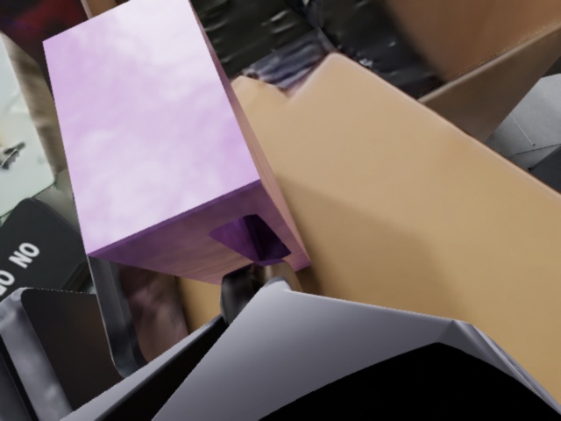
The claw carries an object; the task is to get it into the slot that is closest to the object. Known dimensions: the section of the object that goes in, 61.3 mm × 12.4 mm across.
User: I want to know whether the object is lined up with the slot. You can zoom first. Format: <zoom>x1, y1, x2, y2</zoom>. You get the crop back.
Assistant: <zoom>150, 180, 330, 360</zoom>
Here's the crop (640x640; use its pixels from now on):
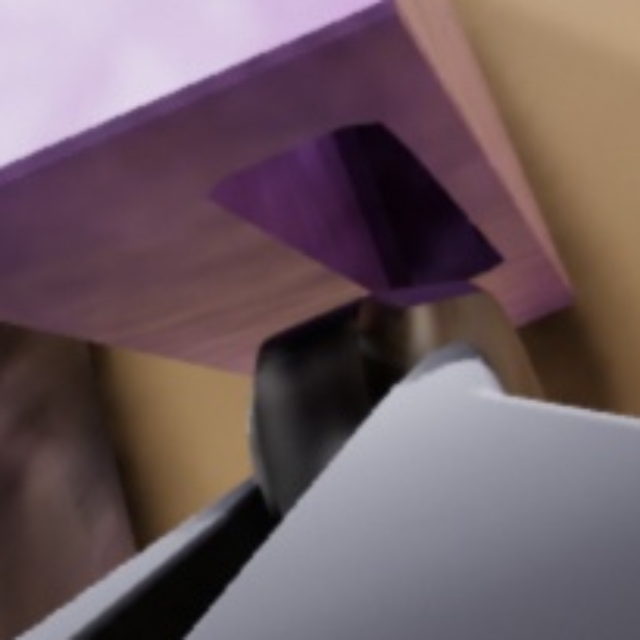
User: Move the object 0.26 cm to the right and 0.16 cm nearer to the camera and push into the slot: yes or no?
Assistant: No. Tilt the object's back end 9.1° nearer to the camera, pivoting on its leading end. Roll it 3.7° clockwise, as seen from its back end. Then make that move, and push it straight in.
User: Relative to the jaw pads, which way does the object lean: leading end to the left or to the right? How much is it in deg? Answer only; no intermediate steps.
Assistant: left, 0.4°
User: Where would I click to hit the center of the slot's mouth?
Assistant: (391, 236)
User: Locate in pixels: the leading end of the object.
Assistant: (383, 301)
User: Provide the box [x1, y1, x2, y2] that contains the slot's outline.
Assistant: [193, 110, 507, 309]
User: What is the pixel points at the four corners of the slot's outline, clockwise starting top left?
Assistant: (193, 190), (380, 110), (507, 263), (398, 309)
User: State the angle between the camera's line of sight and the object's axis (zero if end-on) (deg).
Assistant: 87.3°
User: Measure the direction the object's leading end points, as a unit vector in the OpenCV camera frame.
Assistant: [-0.39, -0.91, 0.16]
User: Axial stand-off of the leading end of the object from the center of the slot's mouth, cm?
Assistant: 0.48 cm
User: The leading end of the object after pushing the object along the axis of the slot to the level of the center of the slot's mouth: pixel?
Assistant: (365, 251)
